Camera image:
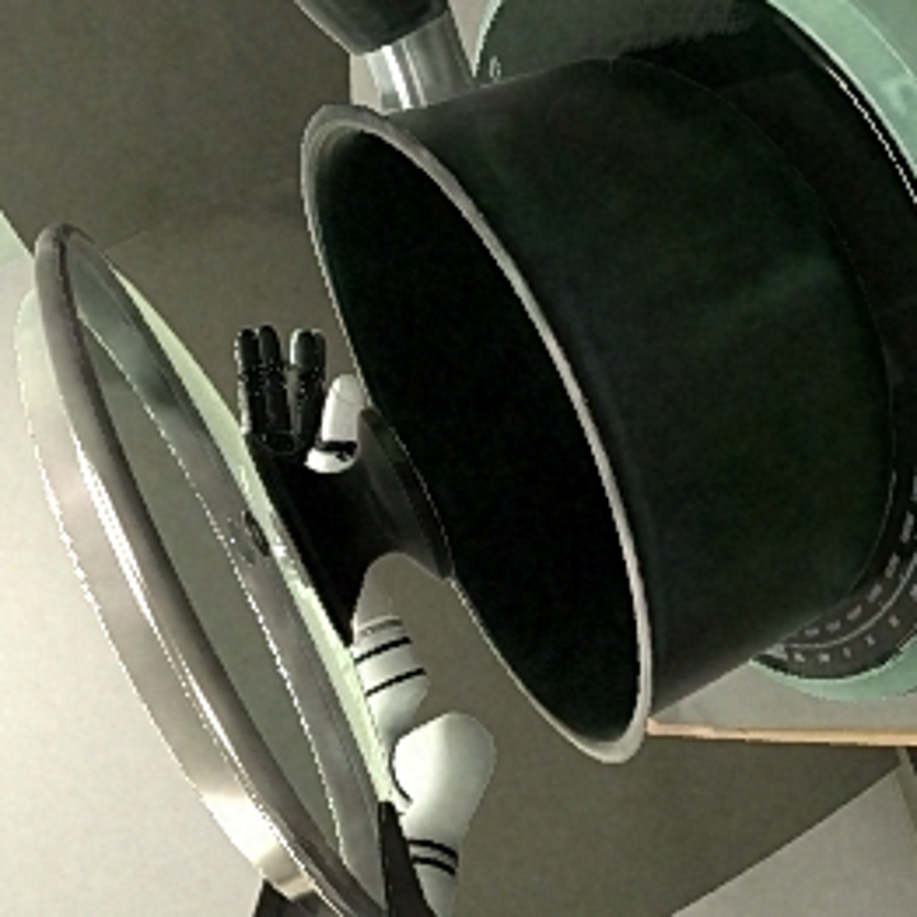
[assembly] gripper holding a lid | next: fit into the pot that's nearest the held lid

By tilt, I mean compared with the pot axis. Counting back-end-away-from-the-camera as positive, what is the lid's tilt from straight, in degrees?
3 degrees
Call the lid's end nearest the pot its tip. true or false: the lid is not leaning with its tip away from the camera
true
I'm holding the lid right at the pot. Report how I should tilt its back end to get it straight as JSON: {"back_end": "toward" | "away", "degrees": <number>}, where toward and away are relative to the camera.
{"back_end": "toward", "degrees": 3}
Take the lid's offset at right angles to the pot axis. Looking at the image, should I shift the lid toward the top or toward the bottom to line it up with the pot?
Shift it toward the top of the image.
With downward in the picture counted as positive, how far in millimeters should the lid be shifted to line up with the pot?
-5.7 mm
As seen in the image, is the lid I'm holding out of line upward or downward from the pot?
downward
